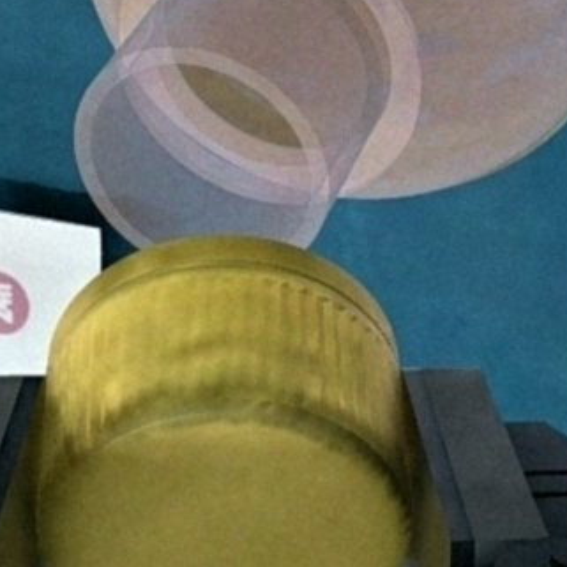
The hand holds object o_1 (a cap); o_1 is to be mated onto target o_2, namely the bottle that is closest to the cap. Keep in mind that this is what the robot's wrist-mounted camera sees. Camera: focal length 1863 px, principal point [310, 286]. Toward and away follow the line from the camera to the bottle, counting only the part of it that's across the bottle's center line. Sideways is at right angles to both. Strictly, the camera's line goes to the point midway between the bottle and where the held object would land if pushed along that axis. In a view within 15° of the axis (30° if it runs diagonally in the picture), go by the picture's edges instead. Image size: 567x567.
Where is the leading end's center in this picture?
[223, 374]
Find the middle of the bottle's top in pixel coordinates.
[198, 167]
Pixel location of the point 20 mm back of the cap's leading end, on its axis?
[225, 542]
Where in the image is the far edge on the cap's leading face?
[156, 490]
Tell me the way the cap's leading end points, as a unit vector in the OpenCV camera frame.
[-0.04, -0.62, 0.78]
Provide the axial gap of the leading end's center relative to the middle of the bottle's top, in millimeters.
18.2 mm
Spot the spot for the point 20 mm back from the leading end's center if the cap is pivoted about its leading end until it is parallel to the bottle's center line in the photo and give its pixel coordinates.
[137, 527]
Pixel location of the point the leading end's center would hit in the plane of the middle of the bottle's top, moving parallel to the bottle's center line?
[289, 258]
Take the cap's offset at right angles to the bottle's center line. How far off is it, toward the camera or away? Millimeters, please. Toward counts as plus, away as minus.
-3.6 mm
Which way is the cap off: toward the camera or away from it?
Away from the camera, 3.6 mm.
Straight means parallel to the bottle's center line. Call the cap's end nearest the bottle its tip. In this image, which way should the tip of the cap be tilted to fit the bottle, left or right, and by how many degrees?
Right, 19 degrees
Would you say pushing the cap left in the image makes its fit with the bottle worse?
No
